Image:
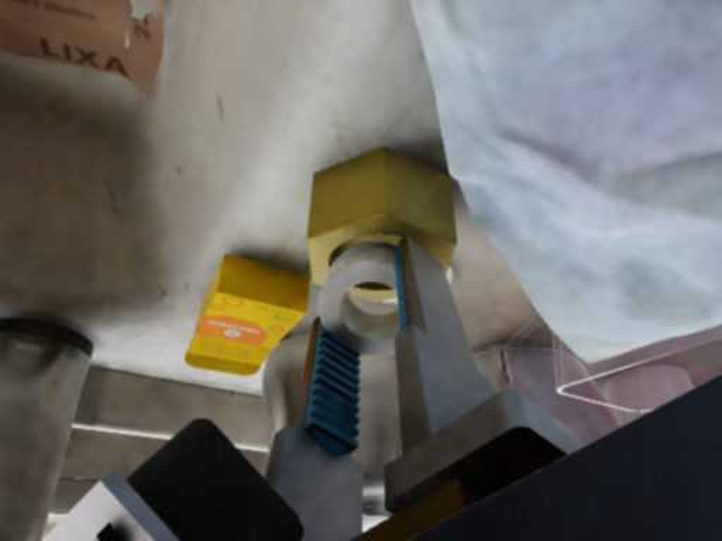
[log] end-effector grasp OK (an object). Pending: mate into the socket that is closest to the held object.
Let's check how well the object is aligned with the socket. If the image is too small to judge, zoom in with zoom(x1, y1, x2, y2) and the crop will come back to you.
zoom(310, 180, 510, 380)
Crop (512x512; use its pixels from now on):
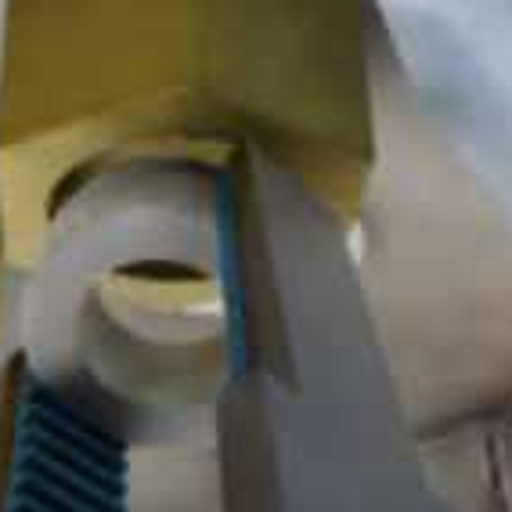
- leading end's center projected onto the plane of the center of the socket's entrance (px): (172, 217)
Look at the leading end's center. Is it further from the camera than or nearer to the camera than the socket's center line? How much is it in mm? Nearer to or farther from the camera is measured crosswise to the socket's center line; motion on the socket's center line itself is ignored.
0.2 mm further
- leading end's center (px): (172, 276)
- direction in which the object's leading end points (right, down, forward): [0.13, -0.45, 0.88]
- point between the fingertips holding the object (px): (165, 295)
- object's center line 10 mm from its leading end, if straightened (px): (172, 340)
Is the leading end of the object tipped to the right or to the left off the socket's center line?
right
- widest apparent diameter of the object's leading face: 263 px
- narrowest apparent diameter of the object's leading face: 227 px
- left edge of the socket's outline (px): (46, 217)
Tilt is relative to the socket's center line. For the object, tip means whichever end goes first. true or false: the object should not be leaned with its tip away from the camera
true
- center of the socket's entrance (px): (177, 217)
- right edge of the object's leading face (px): (305, 282)
